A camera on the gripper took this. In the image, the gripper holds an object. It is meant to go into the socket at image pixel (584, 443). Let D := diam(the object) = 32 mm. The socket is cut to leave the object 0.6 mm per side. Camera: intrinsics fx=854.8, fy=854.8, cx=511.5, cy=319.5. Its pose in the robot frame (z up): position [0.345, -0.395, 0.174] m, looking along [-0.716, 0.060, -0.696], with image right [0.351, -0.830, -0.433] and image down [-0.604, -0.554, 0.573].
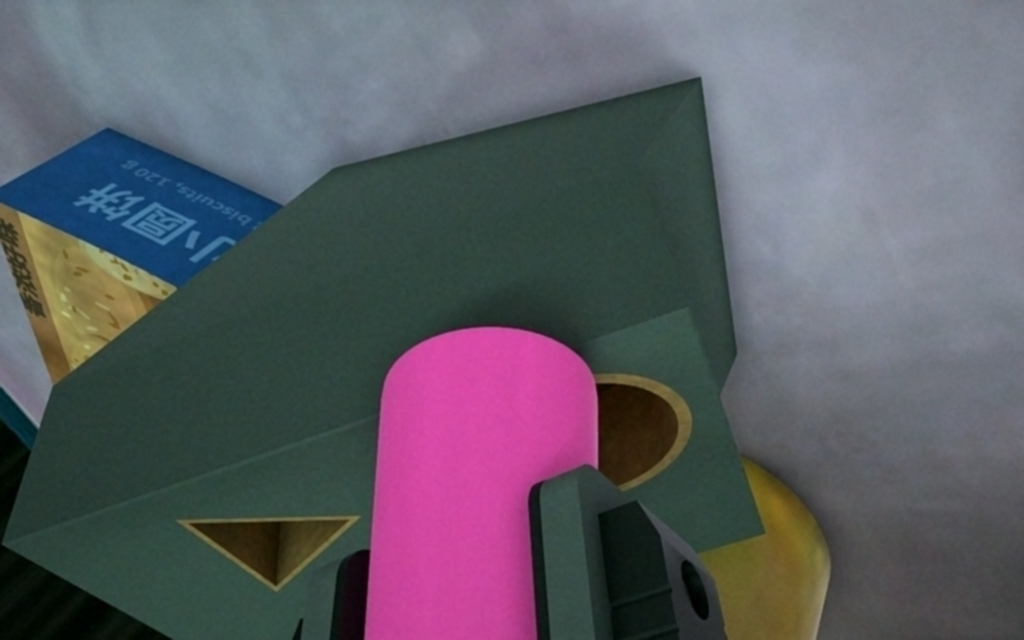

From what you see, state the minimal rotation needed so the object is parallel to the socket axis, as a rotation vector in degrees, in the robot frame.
[5, 3, 1]
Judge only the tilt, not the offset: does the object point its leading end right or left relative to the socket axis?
Right
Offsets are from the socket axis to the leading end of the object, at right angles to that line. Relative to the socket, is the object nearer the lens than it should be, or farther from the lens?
Nearer
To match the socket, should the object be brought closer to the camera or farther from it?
Farther
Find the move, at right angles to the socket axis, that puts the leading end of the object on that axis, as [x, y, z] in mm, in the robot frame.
[-15.3, -20.7, -11.5]
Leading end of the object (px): [489, 397]
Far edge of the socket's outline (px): [590, 494]
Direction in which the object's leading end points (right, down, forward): [-0.02, -0.73, 0.68]
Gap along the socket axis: 5.7 mm
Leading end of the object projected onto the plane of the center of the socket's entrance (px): [485, 369]
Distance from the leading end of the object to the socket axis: 28.2 mm
